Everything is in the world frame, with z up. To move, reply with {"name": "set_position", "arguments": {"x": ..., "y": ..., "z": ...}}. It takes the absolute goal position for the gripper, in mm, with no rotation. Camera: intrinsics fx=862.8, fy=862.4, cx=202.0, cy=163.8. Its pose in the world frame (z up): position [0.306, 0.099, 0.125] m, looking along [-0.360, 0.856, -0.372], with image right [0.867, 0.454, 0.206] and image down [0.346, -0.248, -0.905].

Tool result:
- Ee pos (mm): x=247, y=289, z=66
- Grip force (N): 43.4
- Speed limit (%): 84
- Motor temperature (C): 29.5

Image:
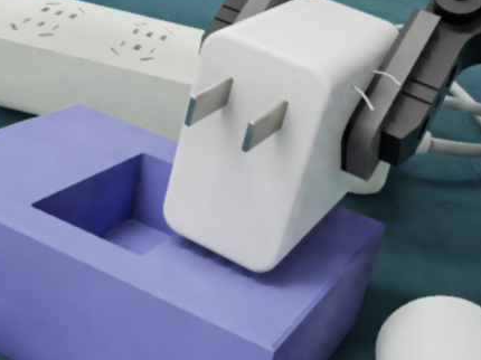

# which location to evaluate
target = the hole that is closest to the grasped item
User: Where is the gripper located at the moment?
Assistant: x=247, y=289, z=66

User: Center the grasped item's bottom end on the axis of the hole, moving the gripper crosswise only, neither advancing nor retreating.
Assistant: {"name": "set_position", "arguments": {"x": 219, "y": 281, "z": 66}}
